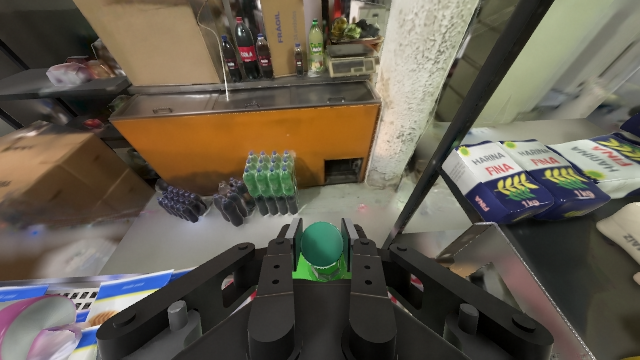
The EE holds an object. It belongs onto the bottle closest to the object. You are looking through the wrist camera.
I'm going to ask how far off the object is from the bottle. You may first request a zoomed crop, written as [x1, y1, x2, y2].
[270, 180, 370, 280]
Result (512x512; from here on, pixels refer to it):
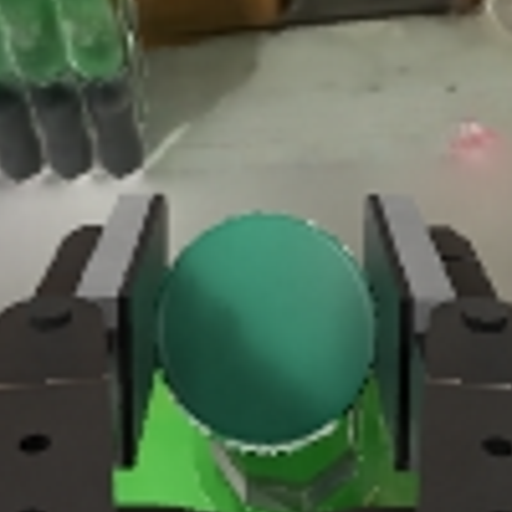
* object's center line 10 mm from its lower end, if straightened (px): [264, 307]
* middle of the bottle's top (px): [287, 408]
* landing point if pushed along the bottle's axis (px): [267, 394]
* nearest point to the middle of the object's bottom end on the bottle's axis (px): [287, 352]
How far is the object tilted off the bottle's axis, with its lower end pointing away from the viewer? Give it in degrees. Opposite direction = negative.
17.3
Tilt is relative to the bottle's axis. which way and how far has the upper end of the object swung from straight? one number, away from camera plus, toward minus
-17.3°
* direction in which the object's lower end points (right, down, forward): [0.01, 0.43, 0.91]
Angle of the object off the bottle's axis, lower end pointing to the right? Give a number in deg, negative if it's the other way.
-0.6
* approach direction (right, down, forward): [0.02, 0.67, 0.74]
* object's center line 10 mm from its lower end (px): [265, 329]
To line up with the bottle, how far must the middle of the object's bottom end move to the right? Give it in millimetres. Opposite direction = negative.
3.2
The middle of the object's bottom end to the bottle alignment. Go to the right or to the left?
right
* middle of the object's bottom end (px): [265, 337]
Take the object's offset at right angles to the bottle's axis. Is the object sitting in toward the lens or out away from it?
out
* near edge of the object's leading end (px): [266, 454]
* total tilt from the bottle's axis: 17.3°
